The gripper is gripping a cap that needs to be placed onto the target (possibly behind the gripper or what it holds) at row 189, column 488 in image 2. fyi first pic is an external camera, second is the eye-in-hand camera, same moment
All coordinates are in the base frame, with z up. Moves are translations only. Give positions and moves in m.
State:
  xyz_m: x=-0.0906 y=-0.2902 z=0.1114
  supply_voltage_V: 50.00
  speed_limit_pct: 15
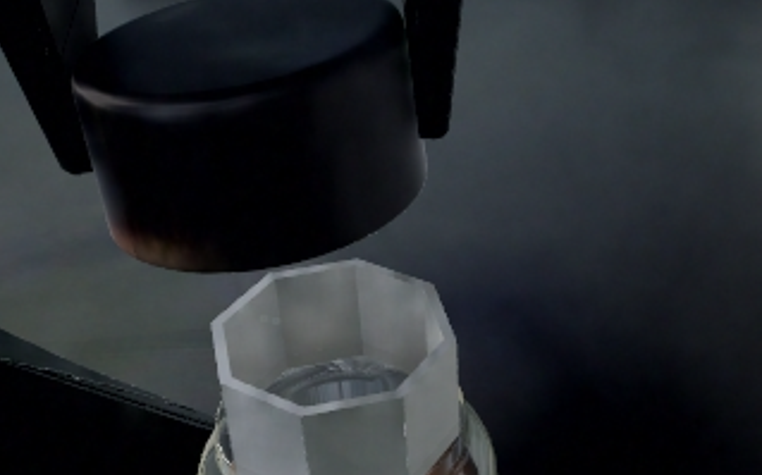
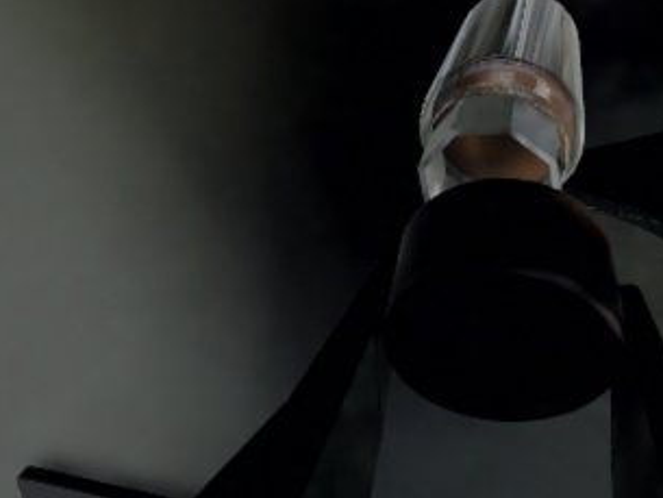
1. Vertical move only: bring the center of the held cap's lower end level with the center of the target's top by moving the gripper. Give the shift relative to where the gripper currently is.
x=0.0000 y=0.0000 z=-0.0211
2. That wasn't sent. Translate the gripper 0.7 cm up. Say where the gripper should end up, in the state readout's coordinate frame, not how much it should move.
x=-0.0906 y=-0.2902 z=0.1184
